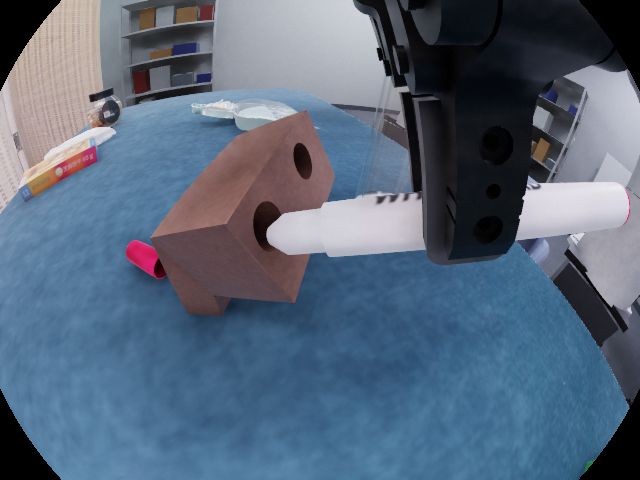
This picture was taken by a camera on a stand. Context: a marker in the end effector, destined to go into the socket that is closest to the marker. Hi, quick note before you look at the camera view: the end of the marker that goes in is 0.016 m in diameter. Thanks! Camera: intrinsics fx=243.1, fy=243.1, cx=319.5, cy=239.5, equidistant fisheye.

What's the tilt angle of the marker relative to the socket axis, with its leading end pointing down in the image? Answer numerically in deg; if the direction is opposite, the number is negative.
0

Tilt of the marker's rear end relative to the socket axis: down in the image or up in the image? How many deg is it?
0°

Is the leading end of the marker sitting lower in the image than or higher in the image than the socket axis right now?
lower

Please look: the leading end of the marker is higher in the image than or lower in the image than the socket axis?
lower
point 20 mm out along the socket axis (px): (324, 219)

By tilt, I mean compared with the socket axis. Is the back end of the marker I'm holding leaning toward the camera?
No.

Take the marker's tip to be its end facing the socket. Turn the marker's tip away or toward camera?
away
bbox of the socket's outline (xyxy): [253, 201, 283, 252]
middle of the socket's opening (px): (269, 226)
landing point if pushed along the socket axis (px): (266, 236)
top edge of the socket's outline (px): (267, 201)
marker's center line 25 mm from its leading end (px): (348, 227)

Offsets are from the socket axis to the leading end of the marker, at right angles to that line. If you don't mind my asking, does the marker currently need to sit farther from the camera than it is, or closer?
farther

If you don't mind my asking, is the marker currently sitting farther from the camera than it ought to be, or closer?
closer
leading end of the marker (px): (271, 235)
